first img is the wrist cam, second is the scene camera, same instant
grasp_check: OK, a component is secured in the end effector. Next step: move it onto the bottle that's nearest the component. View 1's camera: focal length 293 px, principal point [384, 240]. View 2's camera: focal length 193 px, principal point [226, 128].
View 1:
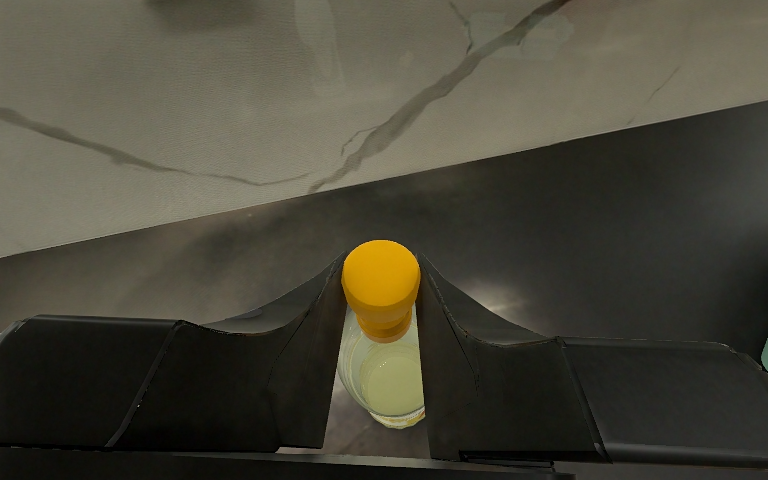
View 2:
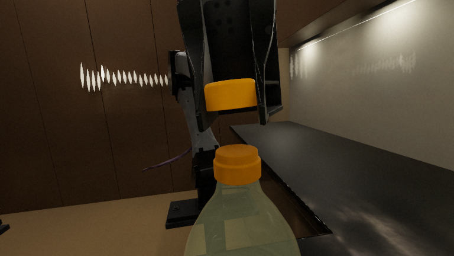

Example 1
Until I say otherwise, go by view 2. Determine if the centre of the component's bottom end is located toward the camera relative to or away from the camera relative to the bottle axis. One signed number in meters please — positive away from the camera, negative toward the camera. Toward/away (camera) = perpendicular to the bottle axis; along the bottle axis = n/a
+0.0033
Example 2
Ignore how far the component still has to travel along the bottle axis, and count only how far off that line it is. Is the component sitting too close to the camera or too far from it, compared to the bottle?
Too far
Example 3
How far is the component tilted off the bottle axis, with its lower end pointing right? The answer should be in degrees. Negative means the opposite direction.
+3
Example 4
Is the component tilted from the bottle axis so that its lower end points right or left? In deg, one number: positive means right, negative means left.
+3
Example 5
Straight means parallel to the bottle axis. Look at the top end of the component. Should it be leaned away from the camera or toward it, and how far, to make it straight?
Toward the camera, 3 degrees
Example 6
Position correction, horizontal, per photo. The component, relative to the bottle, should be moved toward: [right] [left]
Right
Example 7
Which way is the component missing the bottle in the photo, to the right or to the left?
It's missing it to the left.
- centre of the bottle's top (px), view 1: [382, 304]
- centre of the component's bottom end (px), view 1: [381, 287]
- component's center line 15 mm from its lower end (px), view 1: [380, 271]
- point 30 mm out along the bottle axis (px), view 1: [378, 276]
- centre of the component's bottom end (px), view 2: [232, 108]
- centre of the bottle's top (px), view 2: [236, 149]
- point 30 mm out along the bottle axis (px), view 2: [233, 102]
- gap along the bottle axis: 0.0264 m
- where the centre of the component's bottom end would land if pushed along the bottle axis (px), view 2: [234, 148]
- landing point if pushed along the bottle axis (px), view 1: [384, 310]
